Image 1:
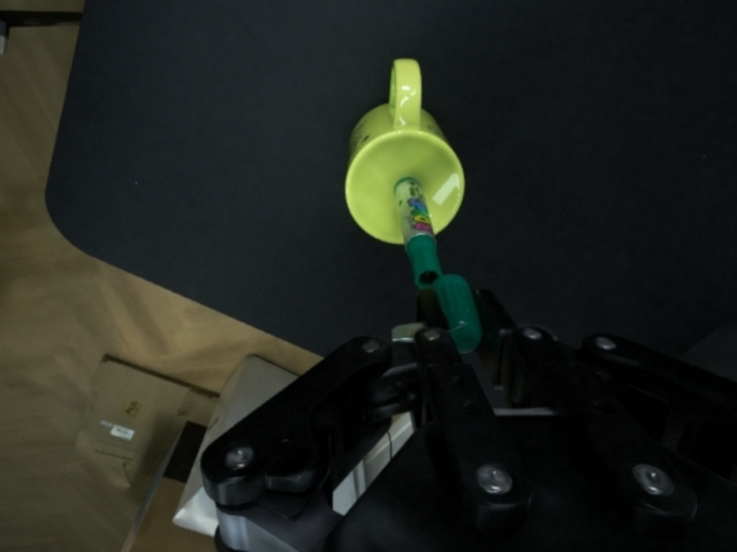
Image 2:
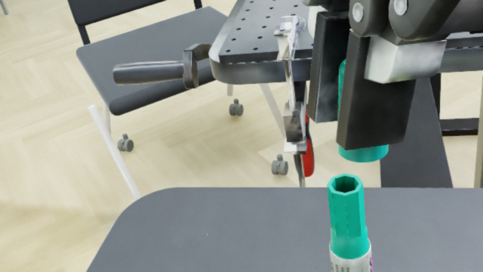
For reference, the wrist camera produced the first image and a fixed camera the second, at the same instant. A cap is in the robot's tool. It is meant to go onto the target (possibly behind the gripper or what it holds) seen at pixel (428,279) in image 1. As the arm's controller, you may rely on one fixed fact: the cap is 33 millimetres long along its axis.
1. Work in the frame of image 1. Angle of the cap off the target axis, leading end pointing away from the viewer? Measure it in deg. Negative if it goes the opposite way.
4

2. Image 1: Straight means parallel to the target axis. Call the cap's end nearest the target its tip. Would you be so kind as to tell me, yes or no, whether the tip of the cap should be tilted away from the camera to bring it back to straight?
No

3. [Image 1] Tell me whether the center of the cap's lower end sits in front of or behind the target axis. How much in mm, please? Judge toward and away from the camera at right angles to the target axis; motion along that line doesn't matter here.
3.0 mm in front

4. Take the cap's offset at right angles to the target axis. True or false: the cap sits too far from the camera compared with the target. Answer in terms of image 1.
False
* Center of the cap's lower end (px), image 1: (448, 292)
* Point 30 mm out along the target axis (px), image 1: (438, 320)
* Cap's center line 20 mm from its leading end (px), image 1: (456, 319)
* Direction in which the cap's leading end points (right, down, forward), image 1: [0.02, -0.47, 0.88]
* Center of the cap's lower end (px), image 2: (362, 149)
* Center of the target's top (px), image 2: (344, 184)
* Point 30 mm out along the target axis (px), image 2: (339, 115)
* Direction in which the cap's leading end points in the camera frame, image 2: [0.11, 0.86, 0.49]
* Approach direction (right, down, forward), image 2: [0.17, 0.83, 0.53]
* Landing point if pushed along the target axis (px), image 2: (364, 188)
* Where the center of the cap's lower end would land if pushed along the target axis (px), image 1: (442, 270)

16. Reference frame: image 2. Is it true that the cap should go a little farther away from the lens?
Yes

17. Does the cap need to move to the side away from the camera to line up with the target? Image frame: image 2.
Yes

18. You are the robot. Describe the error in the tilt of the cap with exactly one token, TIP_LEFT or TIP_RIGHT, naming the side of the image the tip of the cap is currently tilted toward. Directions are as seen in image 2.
TIP_LEFT

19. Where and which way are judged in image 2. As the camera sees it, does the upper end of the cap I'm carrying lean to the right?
Yes
